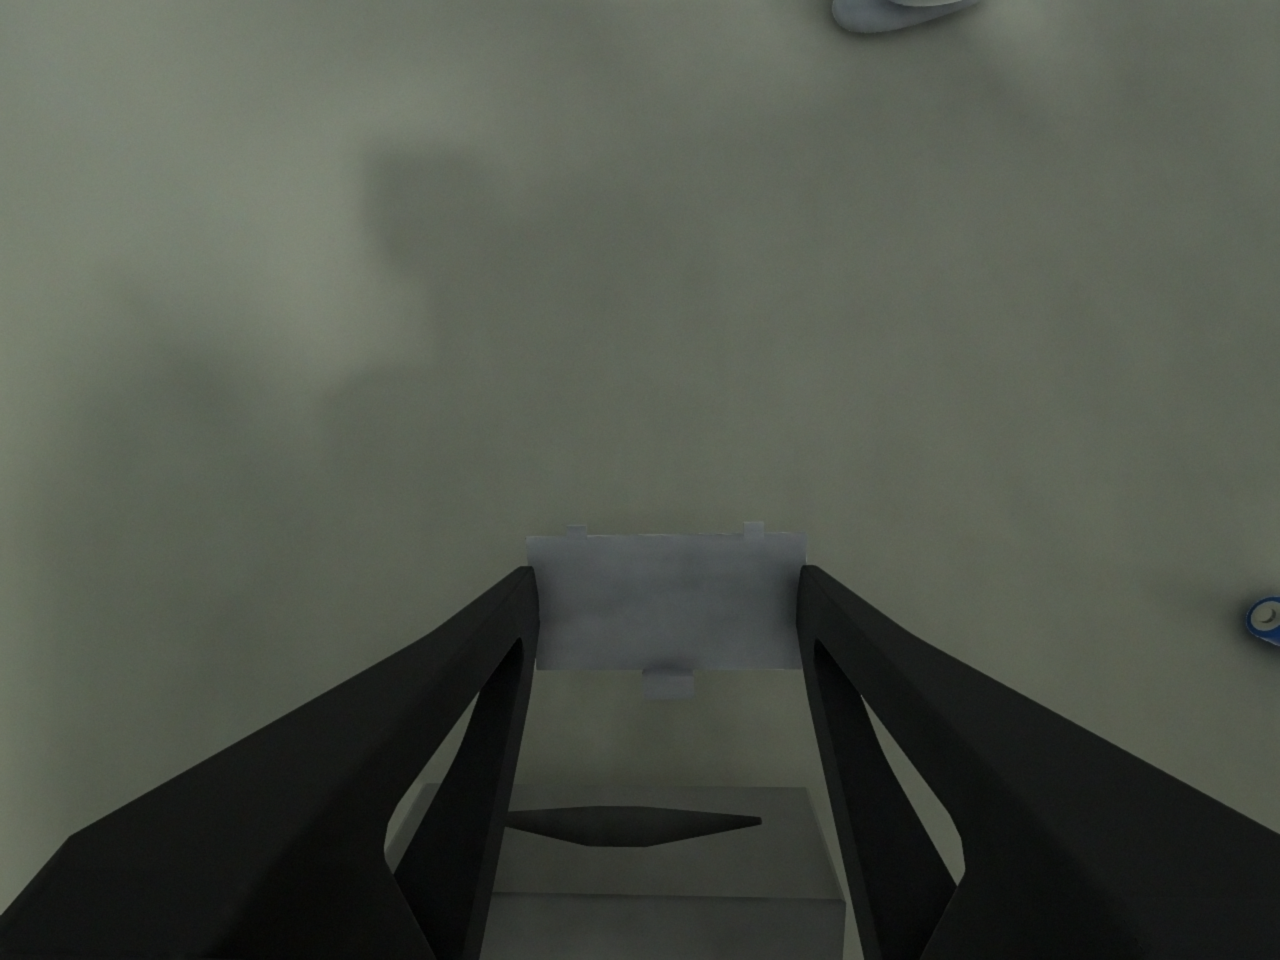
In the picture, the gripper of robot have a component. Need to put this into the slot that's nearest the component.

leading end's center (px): [668, 693]
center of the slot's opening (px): [618, 825]
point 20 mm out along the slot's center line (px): [615, 746]
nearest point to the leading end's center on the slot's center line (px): [613, 708]
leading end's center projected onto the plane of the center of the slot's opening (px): [670, 806]
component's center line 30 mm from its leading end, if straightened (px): [666, 564]
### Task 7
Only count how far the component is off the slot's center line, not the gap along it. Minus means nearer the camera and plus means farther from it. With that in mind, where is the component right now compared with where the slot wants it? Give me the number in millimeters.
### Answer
+4.8 mm
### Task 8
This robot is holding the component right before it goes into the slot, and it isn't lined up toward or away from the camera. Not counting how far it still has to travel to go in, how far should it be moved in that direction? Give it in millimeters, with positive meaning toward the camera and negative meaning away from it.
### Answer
+4.8 mm
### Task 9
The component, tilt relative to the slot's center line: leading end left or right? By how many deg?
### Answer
0°
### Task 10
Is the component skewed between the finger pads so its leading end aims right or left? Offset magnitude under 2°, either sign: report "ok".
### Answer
ok
